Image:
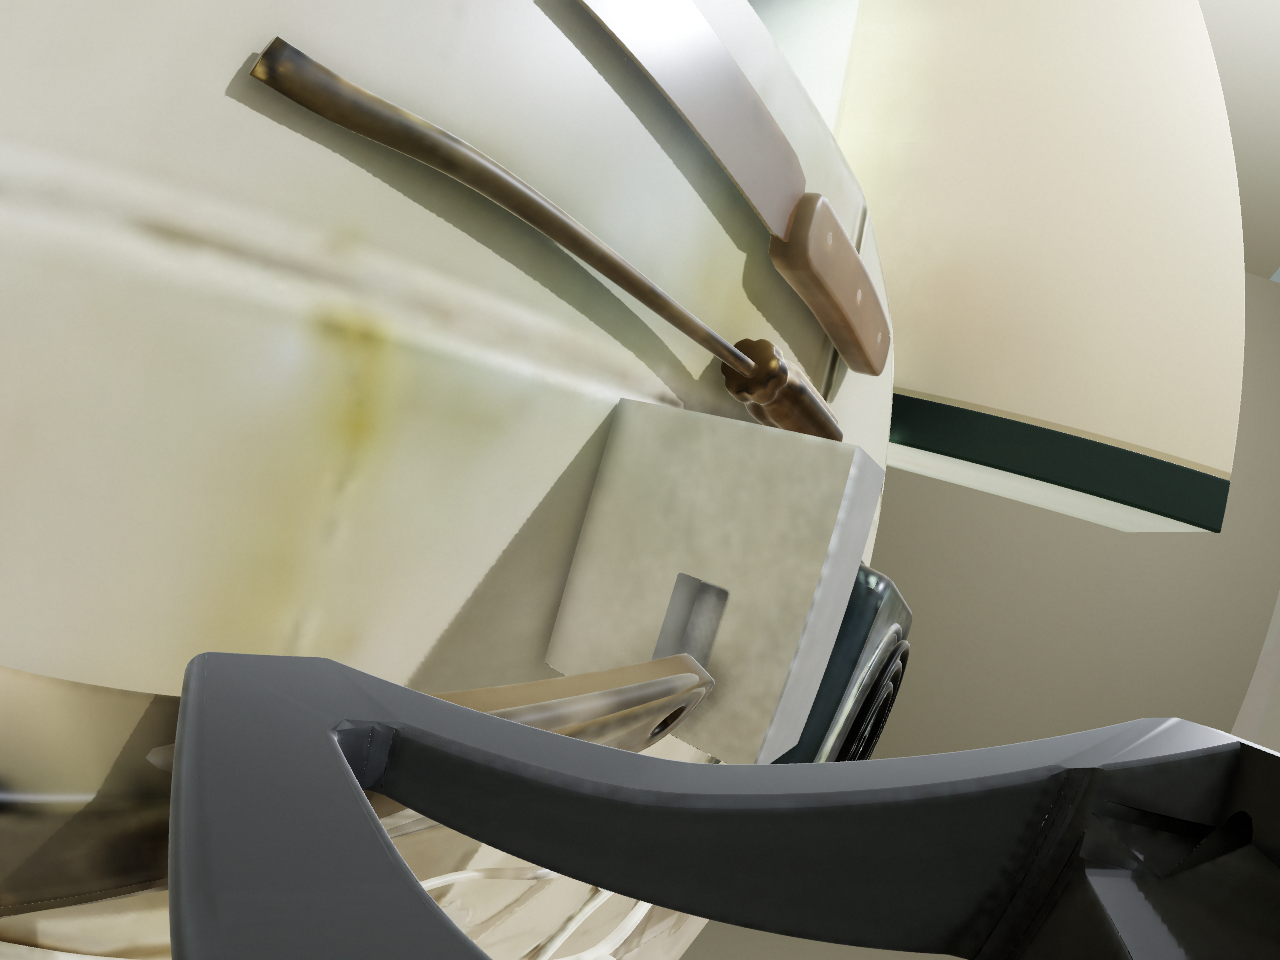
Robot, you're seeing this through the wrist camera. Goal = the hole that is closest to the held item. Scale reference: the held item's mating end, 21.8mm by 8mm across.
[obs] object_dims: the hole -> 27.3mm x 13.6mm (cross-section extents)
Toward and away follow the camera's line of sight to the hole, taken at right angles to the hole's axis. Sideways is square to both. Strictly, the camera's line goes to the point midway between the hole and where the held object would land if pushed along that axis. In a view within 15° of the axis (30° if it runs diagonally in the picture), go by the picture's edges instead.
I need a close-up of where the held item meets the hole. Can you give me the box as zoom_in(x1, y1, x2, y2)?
zoom_in(460, 530, 810, 880)
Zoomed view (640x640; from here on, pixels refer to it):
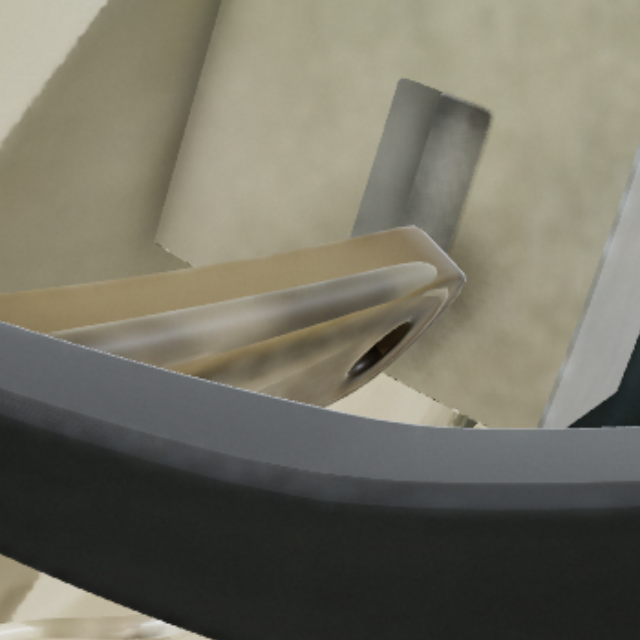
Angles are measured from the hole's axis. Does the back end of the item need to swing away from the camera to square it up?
Yes
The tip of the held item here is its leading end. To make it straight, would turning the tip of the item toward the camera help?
Yes
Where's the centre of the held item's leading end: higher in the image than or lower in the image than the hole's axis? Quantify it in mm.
12.6 mm lower
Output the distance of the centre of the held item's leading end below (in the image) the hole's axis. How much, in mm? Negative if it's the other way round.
+12.6
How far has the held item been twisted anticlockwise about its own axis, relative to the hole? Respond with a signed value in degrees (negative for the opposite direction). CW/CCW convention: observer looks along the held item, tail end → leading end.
-23
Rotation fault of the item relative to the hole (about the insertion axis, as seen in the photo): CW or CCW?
CW
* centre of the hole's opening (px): (412, 198)
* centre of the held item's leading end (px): (405, 306)
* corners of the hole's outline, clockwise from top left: (399, 75), (494, 110), (425, 320), (337, 276)
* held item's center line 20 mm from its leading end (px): (323, 330)
